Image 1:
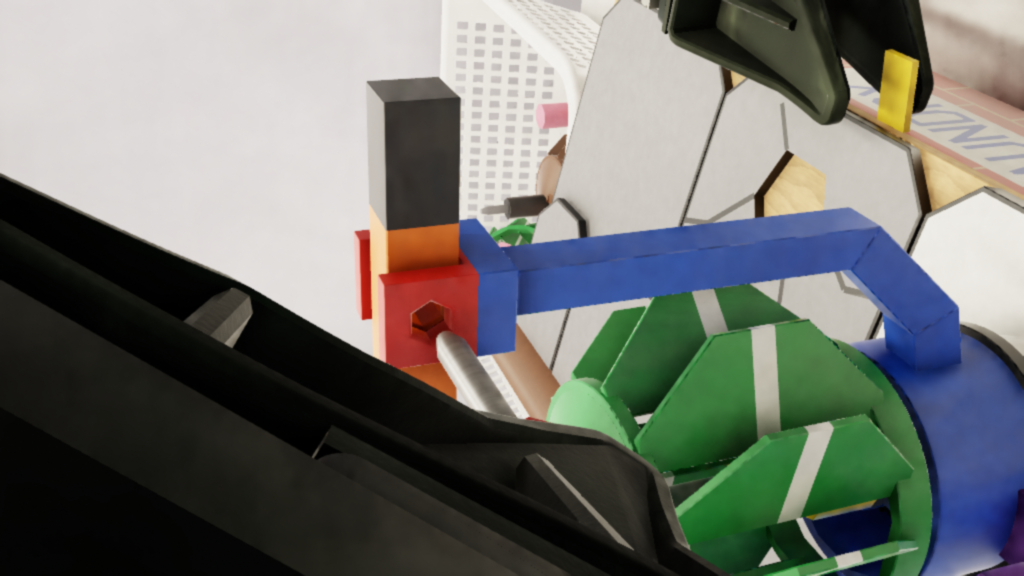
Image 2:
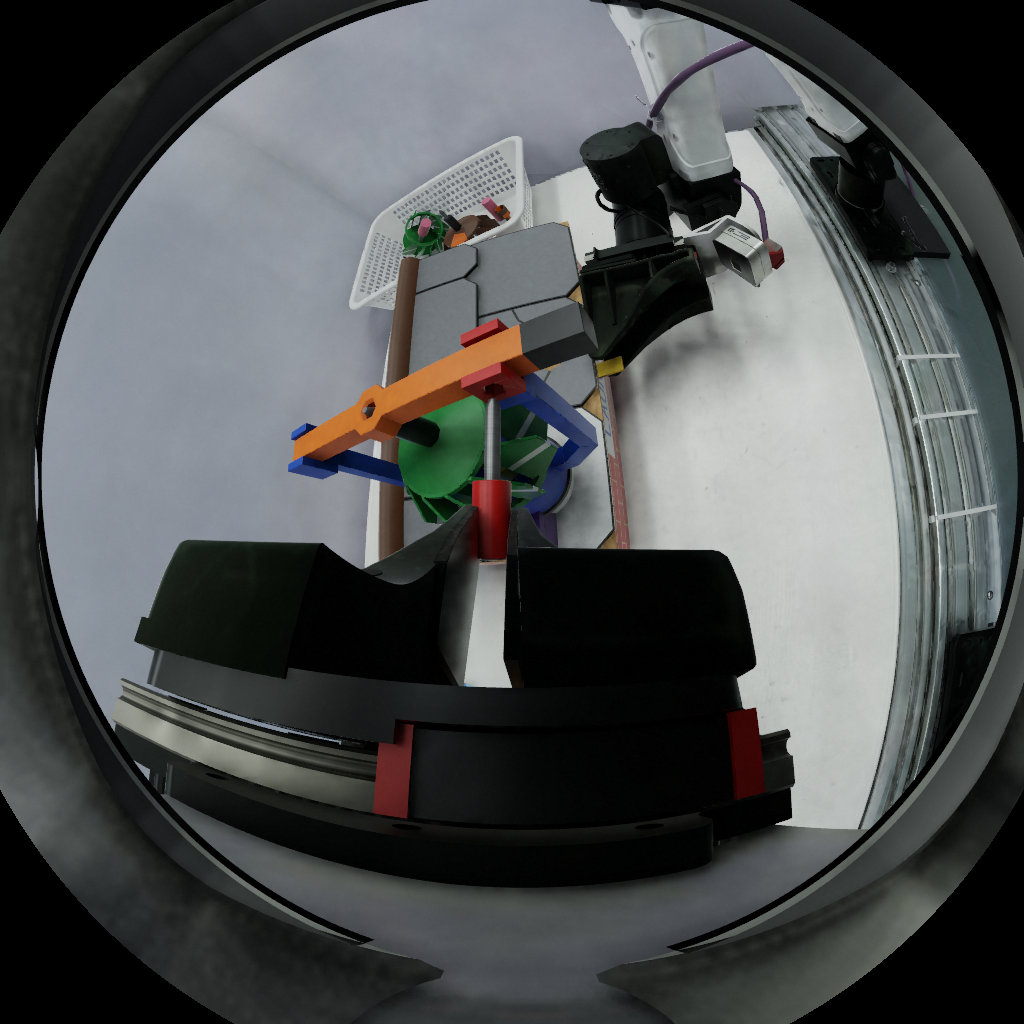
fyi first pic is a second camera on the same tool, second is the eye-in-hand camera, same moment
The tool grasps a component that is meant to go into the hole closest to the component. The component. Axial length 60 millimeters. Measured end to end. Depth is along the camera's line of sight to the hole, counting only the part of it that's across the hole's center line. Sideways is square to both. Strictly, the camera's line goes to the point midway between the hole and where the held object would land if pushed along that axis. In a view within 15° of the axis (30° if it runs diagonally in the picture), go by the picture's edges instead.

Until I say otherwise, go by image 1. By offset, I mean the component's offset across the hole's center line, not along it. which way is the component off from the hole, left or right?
right

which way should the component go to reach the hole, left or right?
left

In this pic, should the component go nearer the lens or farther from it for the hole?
Nearer

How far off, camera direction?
2.2 mm too far from the camera.

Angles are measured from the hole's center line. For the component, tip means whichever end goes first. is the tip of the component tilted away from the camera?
no

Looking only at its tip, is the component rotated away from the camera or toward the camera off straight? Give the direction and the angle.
Toward the camera, 10°
